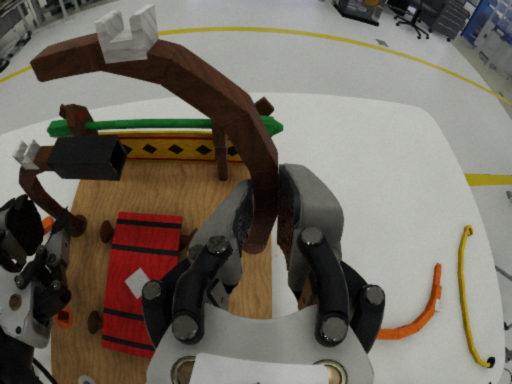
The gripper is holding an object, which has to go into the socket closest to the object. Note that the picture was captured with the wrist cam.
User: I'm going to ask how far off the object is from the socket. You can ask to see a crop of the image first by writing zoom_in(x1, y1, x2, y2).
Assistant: zoom_in(210, 200, 310, 300)
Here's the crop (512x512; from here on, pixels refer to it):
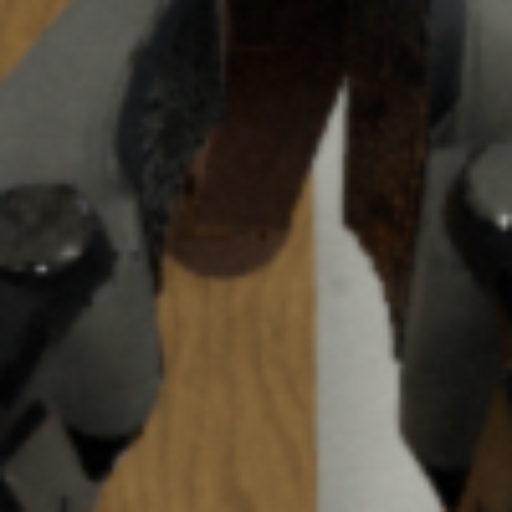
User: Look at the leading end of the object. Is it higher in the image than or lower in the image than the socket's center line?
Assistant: lower
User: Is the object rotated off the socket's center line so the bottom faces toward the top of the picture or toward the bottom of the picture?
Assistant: down
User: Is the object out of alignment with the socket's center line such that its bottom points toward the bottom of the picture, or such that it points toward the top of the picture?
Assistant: down
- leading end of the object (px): [239, 204]
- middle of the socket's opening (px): [221, 208]
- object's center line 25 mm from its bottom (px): [255, 145]
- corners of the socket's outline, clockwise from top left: [181, 176], [263, 179], [262, 239], [179, 236]
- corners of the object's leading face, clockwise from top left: [199, 174], [281, 179], [280, 233], [197, 228]
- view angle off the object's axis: 21°
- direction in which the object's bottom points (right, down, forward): [-0.09, 0.52, 0.85]
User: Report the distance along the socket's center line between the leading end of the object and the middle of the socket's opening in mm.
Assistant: Can't tell exactly from this far: roughly 24 to 49 mm. A closer look would settle it.
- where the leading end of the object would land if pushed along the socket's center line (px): [224, 248]
